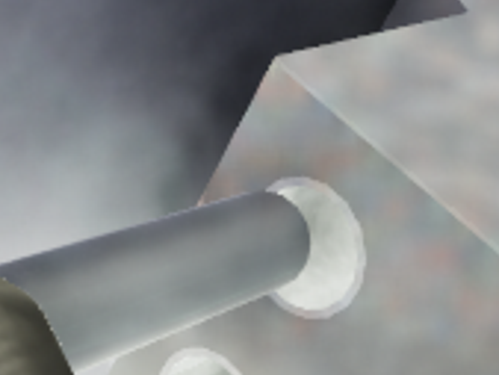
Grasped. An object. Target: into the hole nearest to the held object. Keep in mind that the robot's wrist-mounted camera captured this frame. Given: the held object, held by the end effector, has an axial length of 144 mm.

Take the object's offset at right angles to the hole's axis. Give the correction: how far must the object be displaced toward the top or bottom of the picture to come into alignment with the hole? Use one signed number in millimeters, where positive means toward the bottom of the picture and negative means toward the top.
+2.3 mm

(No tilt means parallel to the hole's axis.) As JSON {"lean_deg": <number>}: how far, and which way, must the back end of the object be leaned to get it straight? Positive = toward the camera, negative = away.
{"lean_deg": -8}

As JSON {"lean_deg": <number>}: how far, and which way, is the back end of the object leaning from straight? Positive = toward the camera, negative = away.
{"lean_deg": 8}

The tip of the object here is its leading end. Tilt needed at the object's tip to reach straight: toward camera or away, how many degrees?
Toward, 8°
